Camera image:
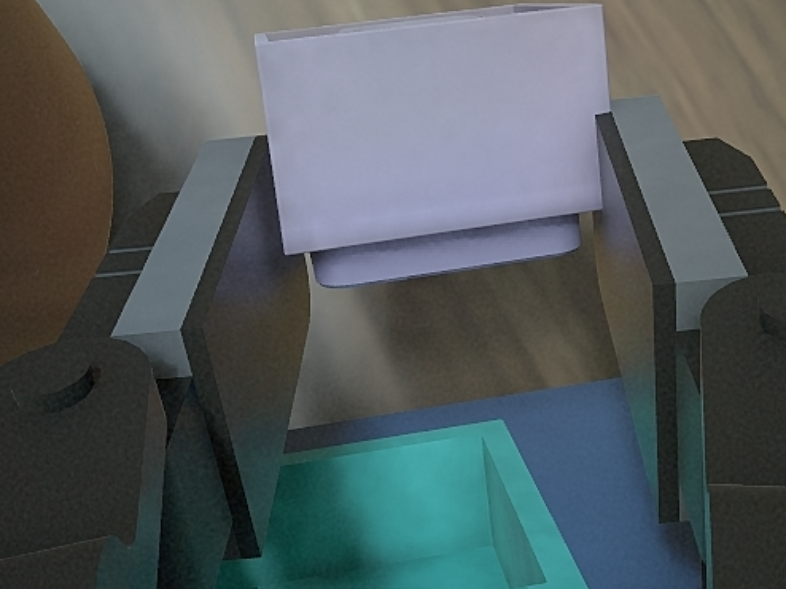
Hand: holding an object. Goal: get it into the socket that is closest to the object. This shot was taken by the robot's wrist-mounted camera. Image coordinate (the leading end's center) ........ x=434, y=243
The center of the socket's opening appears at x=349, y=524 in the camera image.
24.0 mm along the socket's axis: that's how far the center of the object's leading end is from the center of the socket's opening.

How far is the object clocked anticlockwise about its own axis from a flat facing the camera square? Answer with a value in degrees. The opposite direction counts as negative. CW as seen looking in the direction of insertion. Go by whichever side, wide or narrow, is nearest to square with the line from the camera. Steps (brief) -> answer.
Across its leading end, its midline runs from x=311, y=261 to x=553, y=225
Square to the camera, that would run from x=311, y=257 to x=557, y=229
So it's rolled about 8° anticlockwise
Final answer: 8
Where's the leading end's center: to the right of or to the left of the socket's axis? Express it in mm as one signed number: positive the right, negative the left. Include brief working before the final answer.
Leading end at x=434, y=243, socket at x=349, y=524
Gap along the axis ≈ 24.0 mm
Pushed straight in, it lands at x=457, y=449
Its miss has a component of 115.9 px to the right
Scale that way ≈ 9.47 px/mm
Offset = 115.9 / 9.47 = 12.2 mm
Final answer: 12.2
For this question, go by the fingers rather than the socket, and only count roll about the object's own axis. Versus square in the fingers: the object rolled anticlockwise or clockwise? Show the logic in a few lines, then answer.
Across its leading end, its midline runs from x=311, y=261 to x=553, y=225
Square in the fingers, that would run from x=312, y=255 to x=558, y=231
So it's rolled about 12° anticlockwise
Final answer: anticlockwise
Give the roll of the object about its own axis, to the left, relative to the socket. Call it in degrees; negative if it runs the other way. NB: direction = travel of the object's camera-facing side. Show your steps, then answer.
Across its leading end, its midline runs from x=311, y=261 to x=553, y=225
Matched to the socket, that would run from x=311, y=260 to x=554, y=226
So it's rolled about 2° to the right
Final answer: -2
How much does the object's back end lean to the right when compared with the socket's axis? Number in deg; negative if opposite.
0
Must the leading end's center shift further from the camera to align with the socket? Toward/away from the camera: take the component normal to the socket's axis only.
no
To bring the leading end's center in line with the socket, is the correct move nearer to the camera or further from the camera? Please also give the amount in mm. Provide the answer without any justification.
13.9 mm nearer
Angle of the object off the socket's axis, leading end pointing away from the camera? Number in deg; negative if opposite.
-1
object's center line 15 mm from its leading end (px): x=418, y=105
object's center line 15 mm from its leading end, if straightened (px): x=419, y=105
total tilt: 1°
